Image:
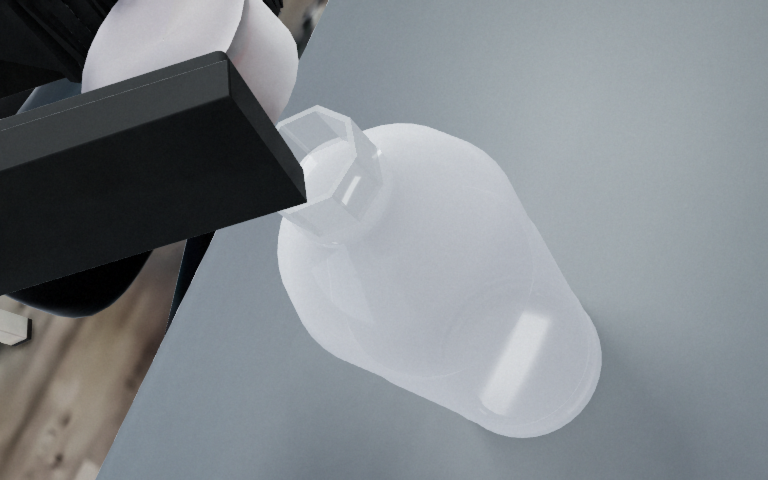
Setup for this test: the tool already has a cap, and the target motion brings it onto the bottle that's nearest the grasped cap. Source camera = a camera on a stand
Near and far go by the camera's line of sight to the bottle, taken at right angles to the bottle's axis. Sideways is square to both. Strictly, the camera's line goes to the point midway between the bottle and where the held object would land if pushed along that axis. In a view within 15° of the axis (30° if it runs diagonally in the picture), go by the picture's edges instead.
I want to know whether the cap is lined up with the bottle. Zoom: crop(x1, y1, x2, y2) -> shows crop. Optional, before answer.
crop(70, 0, 390, 320)
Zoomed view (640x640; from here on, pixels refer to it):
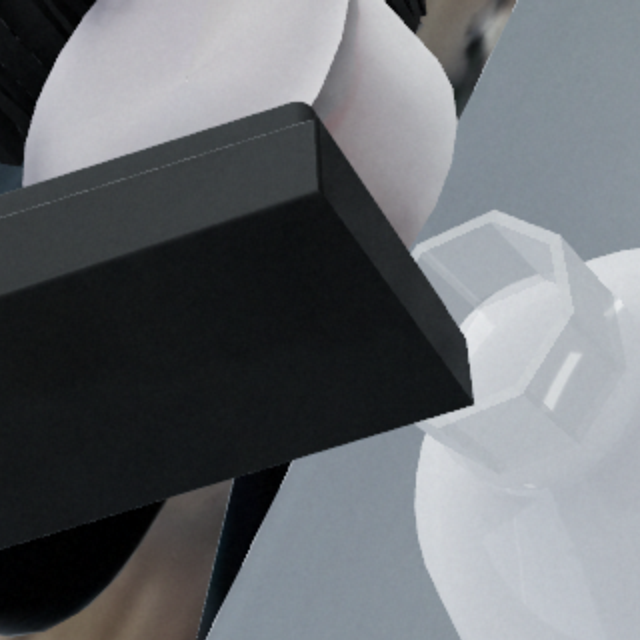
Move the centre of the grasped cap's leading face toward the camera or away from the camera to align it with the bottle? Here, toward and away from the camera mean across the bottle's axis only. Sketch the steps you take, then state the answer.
Leading end at (311, 182), bottle at (467, 315)
Gap along the axis ≈ 28.3 mm
Pushed straight on, it lands at (471, 328)
Its miss has a component of 11.7 px toward the camera
Scale that way ≈ 6.84 px/mm
Offset = 11.7 / 6.84 = 1.7 mm
Answer: away
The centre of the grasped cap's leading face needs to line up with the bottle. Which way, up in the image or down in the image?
up
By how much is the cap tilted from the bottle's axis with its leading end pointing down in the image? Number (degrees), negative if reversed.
-2
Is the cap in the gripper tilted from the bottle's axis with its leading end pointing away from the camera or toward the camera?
toward
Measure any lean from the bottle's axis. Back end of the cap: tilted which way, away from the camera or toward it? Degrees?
Away from the camera, 2°
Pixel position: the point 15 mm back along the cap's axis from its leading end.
(191, 83)
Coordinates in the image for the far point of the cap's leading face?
(236, 113)
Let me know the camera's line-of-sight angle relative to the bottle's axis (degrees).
44°
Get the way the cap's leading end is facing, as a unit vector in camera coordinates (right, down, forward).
[0.46, 0.36, 0.81]
